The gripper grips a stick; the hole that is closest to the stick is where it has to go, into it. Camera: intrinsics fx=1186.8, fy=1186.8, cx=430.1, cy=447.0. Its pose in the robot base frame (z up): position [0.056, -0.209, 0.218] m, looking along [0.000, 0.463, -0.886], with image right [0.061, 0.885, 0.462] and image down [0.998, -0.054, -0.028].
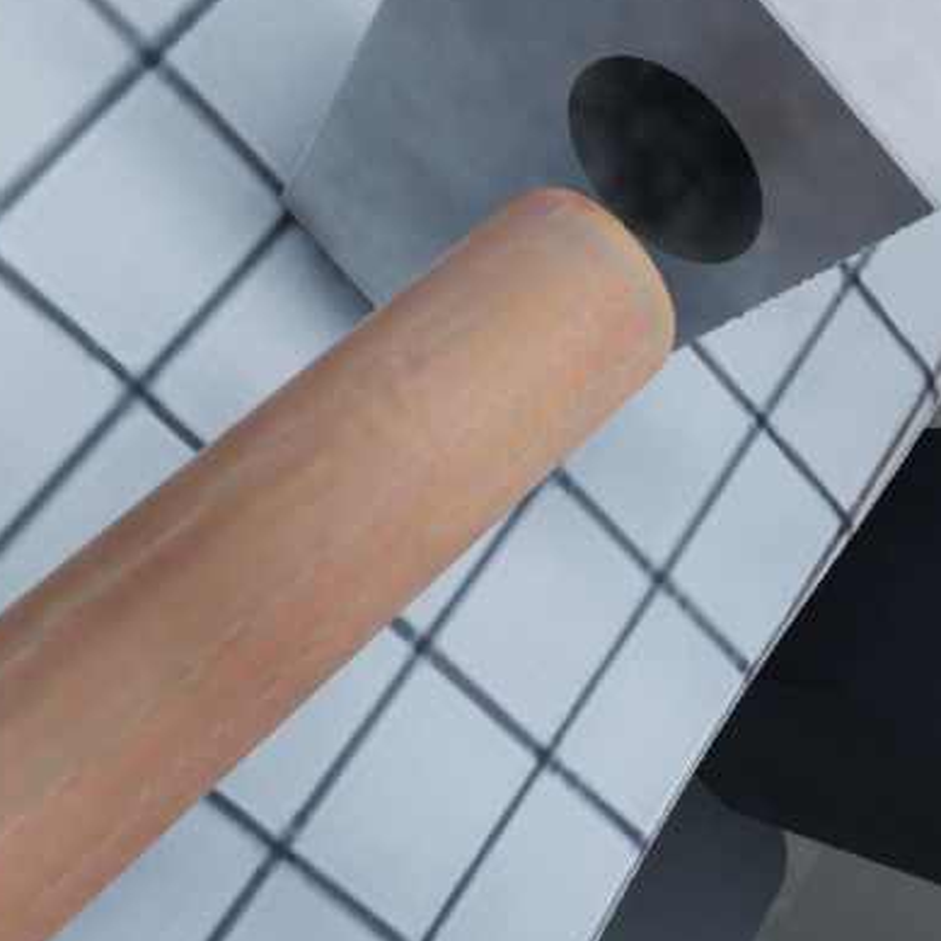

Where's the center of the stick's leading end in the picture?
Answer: (601, 270)
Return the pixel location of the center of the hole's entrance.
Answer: (661, 164)
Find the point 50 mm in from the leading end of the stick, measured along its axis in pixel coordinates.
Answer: (297, 534)
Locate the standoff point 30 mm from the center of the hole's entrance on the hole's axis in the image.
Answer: (505, 308)
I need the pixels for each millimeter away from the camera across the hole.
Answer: 5.2
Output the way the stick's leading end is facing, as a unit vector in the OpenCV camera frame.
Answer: [0.71, -0.62, 0.34]
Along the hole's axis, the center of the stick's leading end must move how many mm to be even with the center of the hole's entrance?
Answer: 15.3 mm
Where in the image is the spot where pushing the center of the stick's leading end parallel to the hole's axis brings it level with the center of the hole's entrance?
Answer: (676, 200)
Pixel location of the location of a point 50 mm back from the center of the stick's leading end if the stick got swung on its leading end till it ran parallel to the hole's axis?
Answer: (311, 544)
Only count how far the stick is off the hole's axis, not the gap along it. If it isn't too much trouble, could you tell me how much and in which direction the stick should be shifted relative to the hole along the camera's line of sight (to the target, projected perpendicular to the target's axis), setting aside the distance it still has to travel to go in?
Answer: 2.4 mm toward the camera
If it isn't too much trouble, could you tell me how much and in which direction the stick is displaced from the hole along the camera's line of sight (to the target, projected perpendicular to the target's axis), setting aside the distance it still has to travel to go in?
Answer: 2.4 mm away from the camera
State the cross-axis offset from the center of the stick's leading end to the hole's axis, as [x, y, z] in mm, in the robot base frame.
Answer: [-4.0, -3.0, 1.1]
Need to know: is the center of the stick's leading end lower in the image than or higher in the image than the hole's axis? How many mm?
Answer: Lower, 4.5 mm
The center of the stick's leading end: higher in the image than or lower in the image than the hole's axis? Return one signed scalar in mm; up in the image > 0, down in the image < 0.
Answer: -4.5
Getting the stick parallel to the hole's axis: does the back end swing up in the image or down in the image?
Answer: Down
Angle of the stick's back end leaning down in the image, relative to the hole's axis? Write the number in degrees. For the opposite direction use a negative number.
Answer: -2
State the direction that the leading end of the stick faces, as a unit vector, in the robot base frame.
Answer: [-0.58, 0.82, 0.04]
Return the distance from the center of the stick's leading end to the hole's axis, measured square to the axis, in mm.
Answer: 5.1 mm
